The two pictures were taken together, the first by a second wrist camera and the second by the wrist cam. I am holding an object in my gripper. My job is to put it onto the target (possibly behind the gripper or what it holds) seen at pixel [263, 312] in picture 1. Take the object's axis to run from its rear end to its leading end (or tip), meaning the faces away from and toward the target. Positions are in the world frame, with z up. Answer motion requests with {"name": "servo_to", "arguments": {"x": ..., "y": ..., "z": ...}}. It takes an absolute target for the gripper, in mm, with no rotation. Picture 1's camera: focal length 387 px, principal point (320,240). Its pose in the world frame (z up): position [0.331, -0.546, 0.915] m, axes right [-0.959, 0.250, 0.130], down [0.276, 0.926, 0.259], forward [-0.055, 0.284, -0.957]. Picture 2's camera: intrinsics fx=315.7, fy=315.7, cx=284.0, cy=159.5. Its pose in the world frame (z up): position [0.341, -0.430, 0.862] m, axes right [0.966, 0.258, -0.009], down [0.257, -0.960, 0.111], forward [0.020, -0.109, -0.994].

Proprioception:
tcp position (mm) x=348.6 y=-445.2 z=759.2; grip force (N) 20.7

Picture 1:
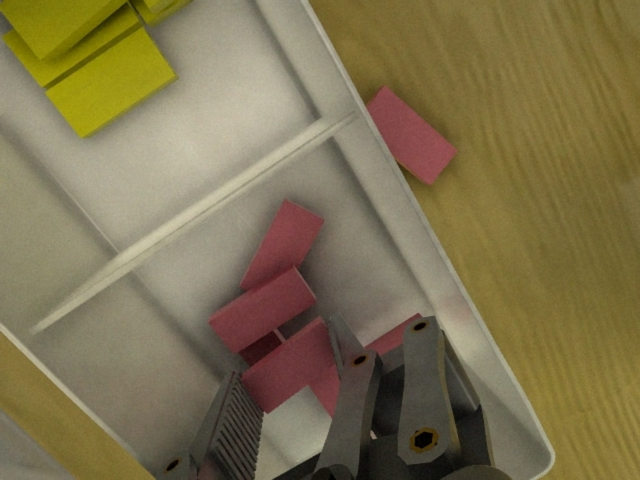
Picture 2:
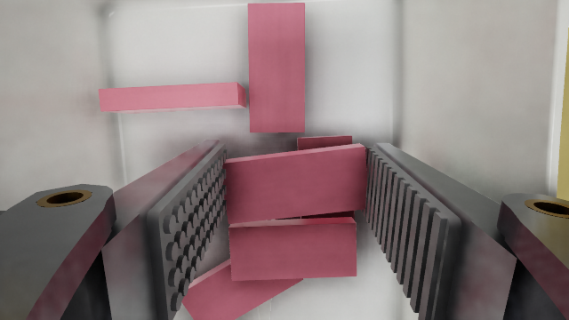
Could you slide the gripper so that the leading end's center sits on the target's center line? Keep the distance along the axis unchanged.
{"name": "servo_to", "arguments": {"x": 355.1, "y": -471.0, "z": 759.2}}
